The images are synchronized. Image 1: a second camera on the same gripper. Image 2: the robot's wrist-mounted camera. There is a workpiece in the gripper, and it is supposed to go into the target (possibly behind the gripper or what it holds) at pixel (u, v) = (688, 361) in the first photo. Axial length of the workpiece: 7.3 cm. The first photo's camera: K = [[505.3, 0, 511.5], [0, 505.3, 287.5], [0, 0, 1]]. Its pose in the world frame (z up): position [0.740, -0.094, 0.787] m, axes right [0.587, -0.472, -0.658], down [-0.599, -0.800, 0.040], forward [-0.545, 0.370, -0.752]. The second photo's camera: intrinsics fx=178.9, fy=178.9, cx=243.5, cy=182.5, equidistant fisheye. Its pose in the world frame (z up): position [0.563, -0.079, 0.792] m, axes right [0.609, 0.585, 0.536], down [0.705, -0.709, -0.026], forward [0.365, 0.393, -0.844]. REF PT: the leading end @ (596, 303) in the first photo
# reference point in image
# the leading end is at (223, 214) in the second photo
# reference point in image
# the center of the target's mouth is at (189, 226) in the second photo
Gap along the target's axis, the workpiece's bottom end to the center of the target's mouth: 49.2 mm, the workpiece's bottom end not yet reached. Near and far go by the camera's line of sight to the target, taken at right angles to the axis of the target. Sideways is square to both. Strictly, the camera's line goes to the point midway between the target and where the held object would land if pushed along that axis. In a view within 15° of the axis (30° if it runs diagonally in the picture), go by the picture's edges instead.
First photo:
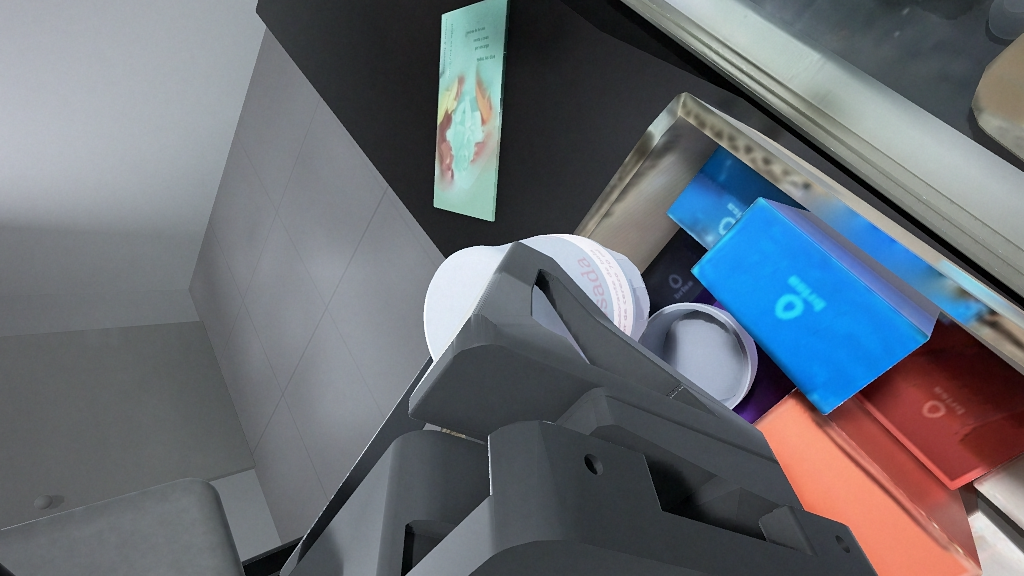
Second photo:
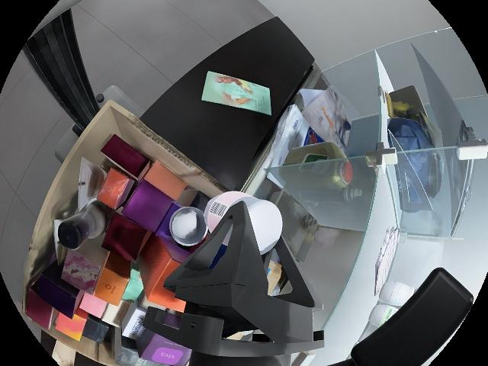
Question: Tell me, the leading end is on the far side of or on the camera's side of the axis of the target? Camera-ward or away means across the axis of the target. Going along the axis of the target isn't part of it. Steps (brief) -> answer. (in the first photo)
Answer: The first photo: leading end at (596, 303), target at (688, 361)
The second photo: leading end at (223, 214), target at (189, 226)
Let g be the gap along the axis, d the offset away from the first photo's camera, and s the offset downward in the first photo
s ≈ -32.7 mm
In the first photo it looks 23.5 mm out along the axis: 0.41 g + 0.9 d + 0.15 s = 23.5
In the second photo it looks 21.3 mm out along the axis: 0.33 g - 0.86 d - 0.4 s = 21.3
Solving: g = 49.0 mm, d = 9.2 mm
=> far side
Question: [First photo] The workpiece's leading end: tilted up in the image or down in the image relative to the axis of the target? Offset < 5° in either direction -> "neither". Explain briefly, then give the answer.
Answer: Leading end at (596, 303)
30 mm back along its center line: (554, 310)
If it were straight, that would be at (551, 308)
The difference has a component of 2.7 px down in the image
At about 2.79 px/mm, that's 2.7 / 2.79 = 1.0 mm
Its back end leans asin(1.0 / 30) = 2° that way, so its leading end points up in the image
=> neither
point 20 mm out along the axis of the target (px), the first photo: (669, 368)
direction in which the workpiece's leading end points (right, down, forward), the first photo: [0.63, -0.06, 0.78]
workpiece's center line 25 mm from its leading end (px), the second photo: (233, 218)
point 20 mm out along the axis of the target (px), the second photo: (194, 230)
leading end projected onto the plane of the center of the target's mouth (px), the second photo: (207, 209)
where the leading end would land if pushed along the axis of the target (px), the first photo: (651, 297)
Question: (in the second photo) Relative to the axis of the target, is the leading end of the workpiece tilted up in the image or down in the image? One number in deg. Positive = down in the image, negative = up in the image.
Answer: -3
